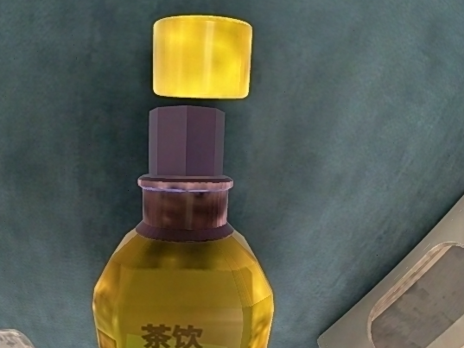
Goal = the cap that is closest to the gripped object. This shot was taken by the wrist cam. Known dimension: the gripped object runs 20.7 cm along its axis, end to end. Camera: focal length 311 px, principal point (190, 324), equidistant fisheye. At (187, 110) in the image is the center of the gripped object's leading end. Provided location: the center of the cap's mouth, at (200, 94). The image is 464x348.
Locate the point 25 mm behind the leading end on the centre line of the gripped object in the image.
(185, 182)

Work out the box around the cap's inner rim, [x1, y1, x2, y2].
[160, 91, 241, 98]

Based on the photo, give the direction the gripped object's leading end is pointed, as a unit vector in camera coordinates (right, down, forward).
[0.02, -0.85, -0.53]

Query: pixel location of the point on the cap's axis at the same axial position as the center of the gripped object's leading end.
(200, 110)

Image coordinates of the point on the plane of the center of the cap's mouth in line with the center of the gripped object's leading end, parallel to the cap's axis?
(187, 93)

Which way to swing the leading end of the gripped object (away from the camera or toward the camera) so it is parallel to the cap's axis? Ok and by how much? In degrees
15° toward

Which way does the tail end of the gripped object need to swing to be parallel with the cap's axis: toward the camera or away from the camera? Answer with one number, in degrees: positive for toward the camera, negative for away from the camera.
-15

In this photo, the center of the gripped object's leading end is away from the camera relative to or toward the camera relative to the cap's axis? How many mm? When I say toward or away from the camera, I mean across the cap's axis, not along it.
Unclear from this view: somewhere between 6.0 mm toward and 10.0 mm away. I'd look again from closer, or from another side.
